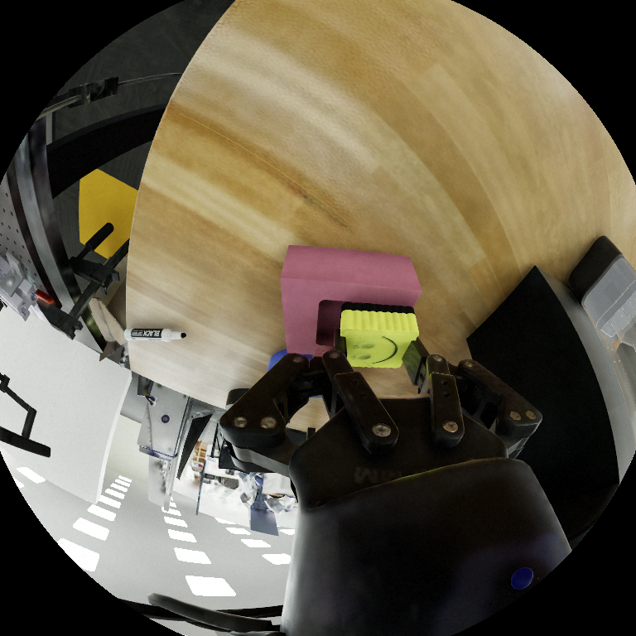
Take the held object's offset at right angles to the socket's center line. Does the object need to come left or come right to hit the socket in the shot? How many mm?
Left, 14.5 mm

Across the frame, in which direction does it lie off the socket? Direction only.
right

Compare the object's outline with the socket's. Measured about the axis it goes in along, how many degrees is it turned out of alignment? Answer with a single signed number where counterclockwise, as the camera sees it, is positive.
+4 degrees
